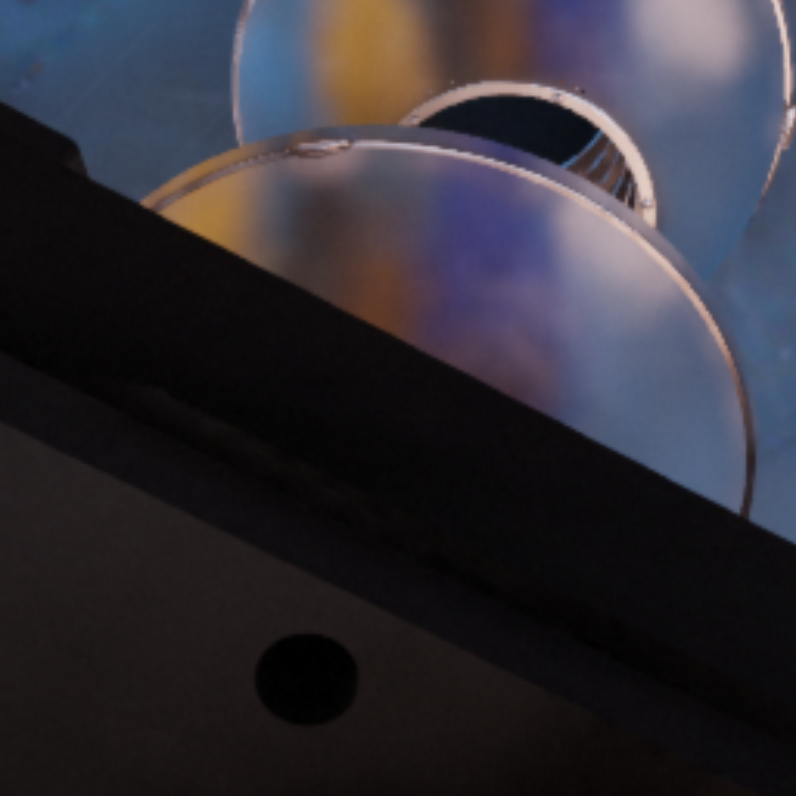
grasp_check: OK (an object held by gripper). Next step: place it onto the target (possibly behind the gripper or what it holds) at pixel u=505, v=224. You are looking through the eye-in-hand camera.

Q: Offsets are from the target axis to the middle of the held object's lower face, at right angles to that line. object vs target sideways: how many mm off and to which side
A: 9.4 mm, left
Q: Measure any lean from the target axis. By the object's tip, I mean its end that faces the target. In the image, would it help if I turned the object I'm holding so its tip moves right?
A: No
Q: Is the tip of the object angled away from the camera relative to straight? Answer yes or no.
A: no
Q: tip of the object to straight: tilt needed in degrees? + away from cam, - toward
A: +6°
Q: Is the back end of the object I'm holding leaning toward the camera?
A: No.
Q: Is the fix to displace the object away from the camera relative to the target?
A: No
